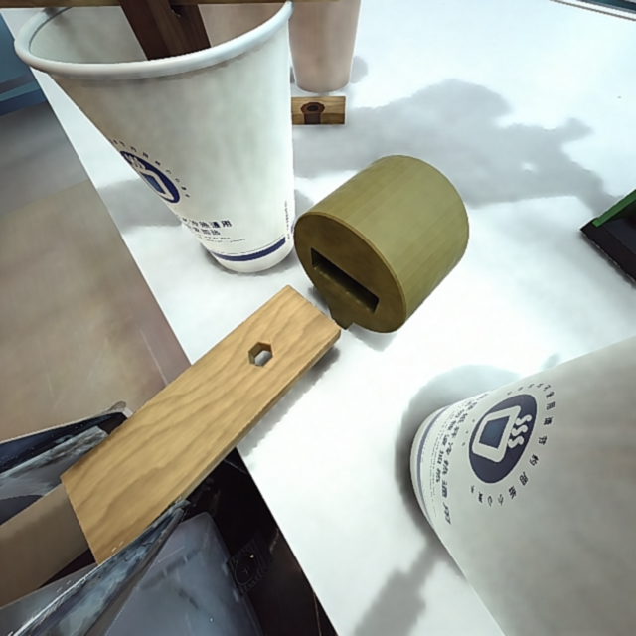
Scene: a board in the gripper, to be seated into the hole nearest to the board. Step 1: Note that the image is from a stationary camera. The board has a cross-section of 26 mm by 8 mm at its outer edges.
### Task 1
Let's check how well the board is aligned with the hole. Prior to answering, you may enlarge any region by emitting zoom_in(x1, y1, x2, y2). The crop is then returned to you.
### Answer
zoom_in(70, 200, 450, 580)
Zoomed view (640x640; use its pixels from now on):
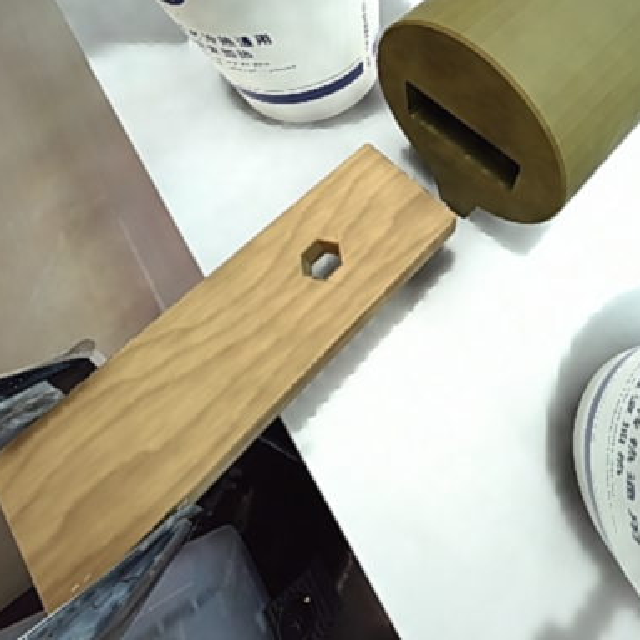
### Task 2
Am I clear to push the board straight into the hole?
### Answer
No. Swing the board's tail end 2° to the far side, pivoting on its leading end. Shift the board 6.3 mm to the near side. Then slide it straight in.
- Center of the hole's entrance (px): [457, 137]
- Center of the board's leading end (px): [411, 185]
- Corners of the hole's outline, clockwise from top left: [405, 78], [521, 166], [510, 194], [408, 114]
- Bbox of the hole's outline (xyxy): [405, 78, 521, 194]
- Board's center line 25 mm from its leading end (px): [321, 269]
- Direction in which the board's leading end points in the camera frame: [0.69, -0.66, 0.31]
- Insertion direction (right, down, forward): [0.70, -0.66, 0.27]
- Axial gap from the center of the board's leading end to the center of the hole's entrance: 12.5 mm
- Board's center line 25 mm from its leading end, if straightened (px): [321, 268]
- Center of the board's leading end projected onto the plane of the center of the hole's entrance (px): [451, 148]
